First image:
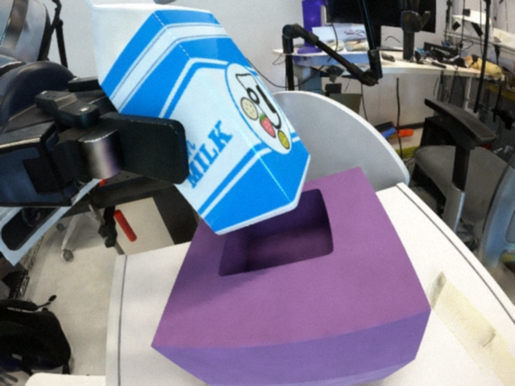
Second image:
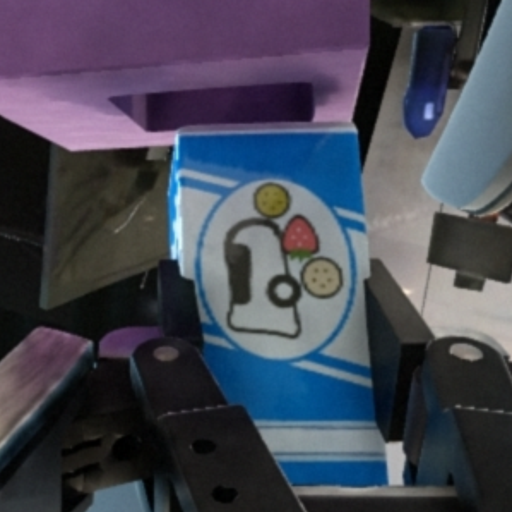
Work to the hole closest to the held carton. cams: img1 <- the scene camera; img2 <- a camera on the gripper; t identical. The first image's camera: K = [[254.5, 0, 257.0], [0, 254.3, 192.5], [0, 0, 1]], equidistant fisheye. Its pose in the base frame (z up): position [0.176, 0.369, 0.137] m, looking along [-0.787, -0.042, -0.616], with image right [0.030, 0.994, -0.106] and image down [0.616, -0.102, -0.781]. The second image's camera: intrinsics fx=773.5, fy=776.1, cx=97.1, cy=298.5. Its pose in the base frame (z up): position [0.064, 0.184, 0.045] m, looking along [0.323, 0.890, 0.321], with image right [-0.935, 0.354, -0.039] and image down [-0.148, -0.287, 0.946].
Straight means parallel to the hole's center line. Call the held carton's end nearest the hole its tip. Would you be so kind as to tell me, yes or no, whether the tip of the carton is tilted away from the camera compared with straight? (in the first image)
No

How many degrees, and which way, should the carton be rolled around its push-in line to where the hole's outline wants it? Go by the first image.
13° counterclockwise.

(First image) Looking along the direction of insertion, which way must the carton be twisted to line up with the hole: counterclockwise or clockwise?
counterclockwise

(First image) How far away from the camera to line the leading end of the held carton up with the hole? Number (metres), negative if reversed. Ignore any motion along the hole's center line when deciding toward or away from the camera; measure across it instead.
-0.007

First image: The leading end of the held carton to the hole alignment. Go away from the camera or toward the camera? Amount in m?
0.007 m toward

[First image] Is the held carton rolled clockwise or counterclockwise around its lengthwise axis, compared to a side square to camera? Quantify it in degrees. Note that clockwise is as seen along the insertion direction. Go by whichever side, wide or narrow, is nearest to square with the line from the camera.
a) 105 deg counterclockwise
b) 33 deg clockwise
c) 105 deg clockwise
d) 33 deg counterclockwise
b

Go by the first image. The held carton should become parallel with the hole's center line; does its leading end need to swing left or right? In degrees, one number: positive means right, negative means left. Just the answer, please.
-12

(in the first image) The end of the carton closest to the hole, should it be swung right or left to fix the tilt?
It should be swung left.

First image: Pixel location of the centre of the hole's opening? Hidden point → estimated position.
(274, 227)

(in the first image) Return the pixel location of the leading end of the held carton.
(267, 196)

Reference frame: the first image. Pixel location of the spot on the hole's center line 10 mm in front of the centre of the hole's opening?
(266, 209)

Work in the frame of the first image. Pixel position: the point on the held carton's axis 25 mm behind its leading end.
(232, 147)

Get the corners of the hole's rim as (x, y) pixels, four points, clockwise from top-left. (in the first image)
(233, 210), (320, 186), (336, 252), (215, 277)

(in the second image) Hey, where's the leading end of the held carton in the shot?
(253, 155)

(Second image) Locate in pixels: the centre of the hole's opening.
(219, 110)

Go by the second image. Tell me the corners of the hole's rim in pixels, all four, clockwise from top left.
(103, 96), (315, 80), (315, 122), (147, 133)

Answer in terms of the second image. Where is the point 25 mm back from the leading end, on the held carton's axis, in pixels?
(259, 259)

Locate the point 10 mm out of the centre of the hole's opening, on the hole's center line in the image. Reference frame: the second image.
(219, 153)

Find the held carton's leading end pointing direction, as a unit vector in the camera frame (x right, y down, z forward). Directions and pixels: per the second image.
[-0.01, -0.98, 0.21]

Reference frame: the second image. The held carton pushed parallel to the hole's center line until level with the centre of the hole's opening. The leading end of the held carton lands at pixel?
(252, 108)

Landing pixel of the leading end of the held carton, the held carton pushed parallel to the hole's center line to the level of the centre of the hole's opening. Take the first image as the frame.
(275, 216)
